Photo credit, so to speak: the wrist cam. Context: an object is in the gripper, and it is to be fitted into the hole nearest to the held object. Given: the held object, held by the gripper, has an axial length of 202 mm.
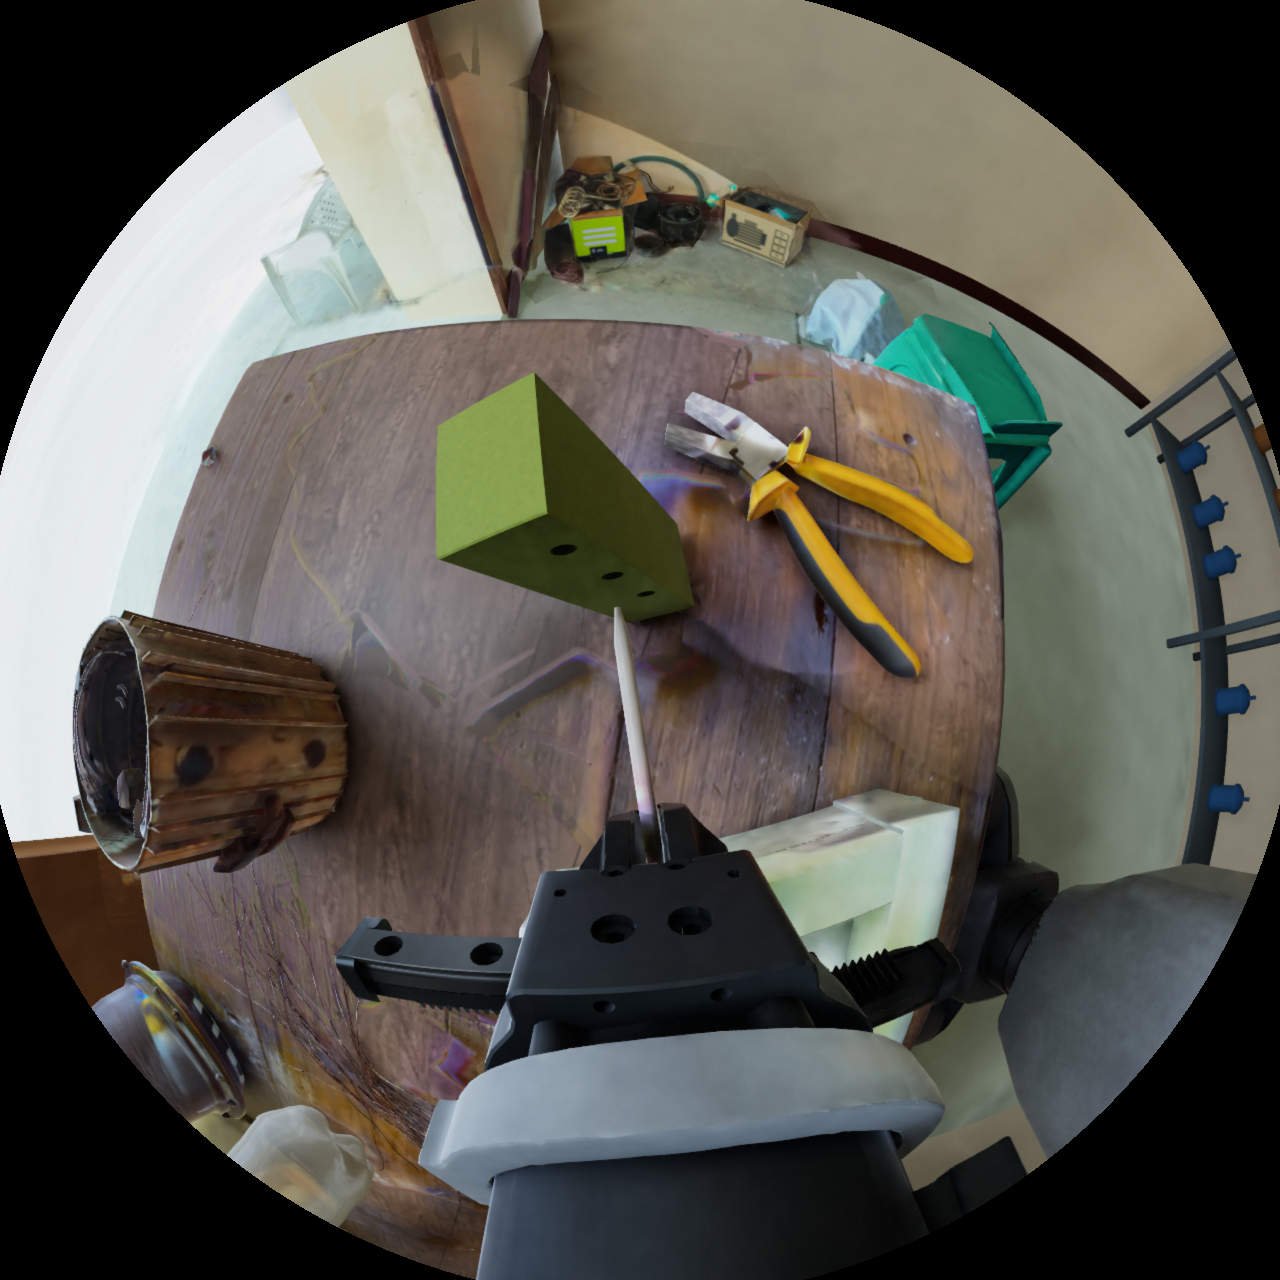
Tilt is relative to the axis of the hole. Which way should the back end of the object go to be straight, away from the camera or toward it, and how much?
Away from the camera, 4 degrees.

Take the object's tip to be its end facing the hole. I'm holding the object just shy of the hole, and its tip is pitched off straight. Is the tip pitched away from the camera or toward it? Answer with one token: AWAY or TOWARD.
AWAY
